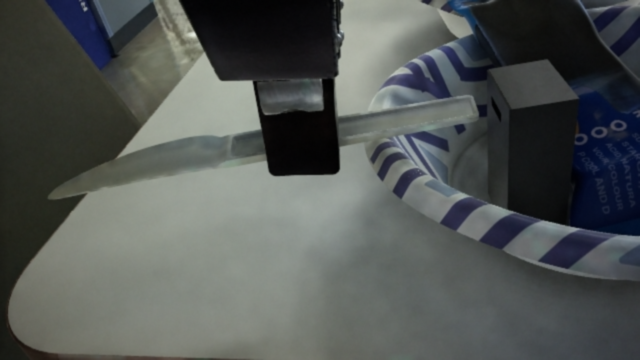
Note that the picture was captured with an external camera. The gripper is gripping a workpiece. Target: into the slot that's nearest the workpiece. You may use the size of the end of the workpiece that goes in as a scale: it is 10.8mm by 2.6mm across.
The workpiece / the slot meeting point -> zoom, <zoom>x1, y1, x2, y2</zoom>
<zoom>380, 30, 550, 200</zoom>
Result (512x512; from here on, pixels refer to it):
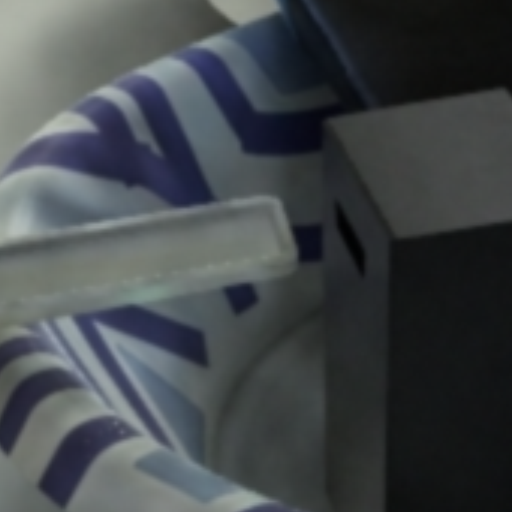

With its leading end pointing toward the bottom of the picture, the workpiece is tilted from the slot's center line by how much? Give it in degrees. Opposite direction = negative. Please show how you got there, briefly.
Leading end at x=289, y=233
20 mm back along its center line: x=88, y=271
If it were straight, that would be at x=88, y=266
The difference has a component of 4.9 px toward the bottom of the picture
At about 9.91 px/mm, that's 4.9 / 9.91 = 0.5 mm
Its rear end leans asin(0.5 / 20) = 1° that way, so its leading end points toward the top of the picture
So: -1

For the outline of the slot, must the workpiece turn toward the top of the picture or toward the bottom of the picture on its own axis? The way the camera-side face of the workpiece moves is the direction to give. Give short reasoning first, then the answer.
Across its leading end, its midline runs from x=289, y=225 to x=289, y=241
Matched to the slot, that would run from x=288, y=224 to x=290, y=243
So it's rolled about 12° toward the bottom of the picture
So: Up

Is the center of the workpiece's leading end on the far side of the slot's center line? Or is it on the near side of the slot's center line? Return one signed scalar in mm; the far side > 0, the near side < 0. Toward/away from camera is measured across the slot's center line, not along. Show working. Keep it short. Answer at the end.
Leading end at x=289, y=233, slot at x=350, y=238
Gap along the axis ≈ 5.9 mm
Pushed straight in, it lands at x=349, y=224
Its miss has a component of 1.5 px to the near side
Scale that way ≈ 2.27 px/mm
Offset = 1.5 / 2.27 = 0.7 mm
So: -0.7

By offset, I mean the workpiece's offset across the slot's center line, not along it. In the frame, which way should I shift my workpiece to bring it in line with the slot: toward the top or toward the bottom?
bottom

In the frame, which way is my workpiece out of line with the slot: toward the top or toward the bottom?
top

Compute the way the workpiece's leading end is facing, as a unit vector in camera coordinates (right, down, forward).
[0.97, -0.17, -0.15]

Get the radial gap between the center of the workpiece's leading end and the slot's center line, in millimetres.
1.6
